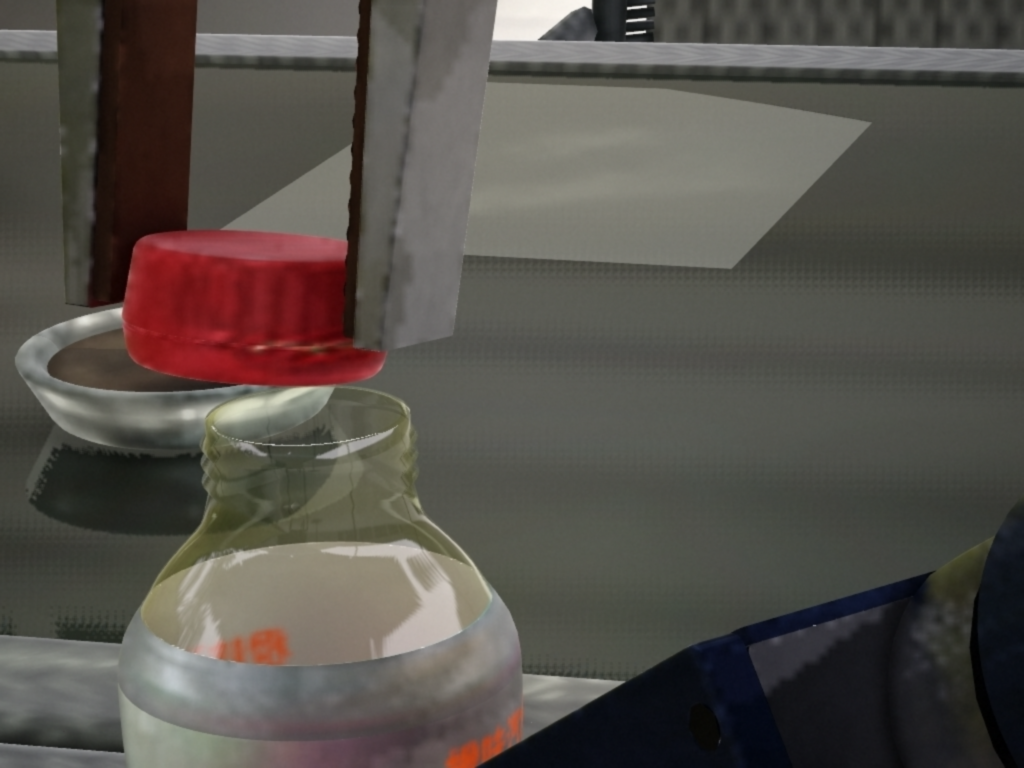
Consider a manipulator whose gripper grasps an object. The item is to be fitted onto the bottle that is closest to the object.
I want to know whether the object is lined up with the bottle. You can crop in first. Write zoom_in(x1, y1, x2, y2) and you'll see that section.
zoom_in(0, 90, 580, 670)
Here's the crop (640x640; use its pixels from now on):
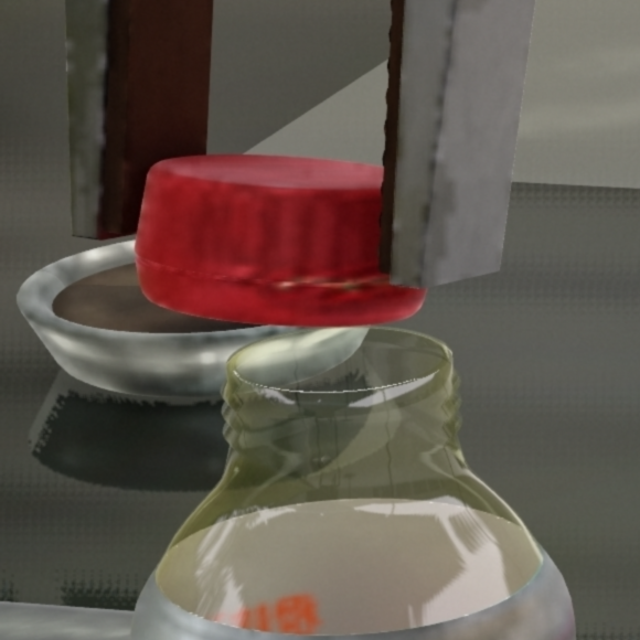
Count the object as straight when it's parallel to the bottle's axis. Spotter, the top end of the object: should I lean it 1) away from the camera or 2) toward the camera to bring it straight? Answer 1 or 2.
2
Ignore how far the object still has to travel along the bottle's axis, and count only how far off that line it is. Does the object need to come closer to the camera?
Yes.
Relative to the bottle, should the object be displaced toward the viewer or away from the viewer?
Toward the viewer
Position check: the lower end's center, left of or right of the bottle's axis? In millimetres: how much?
left, 7.2 mm
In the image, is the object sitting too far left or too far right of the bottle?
Left
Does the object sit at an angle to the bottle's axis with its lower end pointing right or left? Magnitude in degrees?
left, 6.3°
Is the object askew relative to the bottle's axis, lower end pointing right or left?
left
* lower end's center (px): [281, 304]
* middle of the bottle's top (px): [339, 358]
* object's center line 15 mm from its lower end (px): [287, 192]
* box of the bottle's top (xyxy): [225, 325, 452, 394]
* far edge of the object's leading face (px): [279, 283]
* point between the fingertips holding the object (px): [284, 247]
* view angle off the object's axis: 81.0°
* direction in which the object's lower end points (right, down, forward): [-0.07, 0.99, 0.16]
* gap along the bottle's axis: 5.2 mm
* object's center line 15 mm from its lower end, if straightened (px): [275, 195]
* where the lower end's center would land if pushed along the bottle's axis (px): [283, 342]
